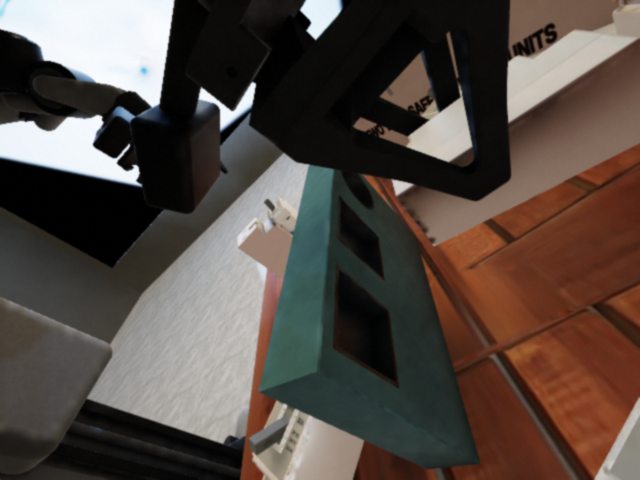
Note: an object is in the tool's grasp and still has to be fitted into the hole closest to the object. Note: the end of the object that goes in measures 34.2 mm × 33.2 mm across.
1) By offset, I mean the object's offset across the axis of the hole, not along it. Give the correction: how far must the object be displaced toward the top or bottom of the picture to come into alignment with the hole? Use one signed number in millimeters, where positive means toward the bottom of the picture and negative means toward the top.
+1.5 mm
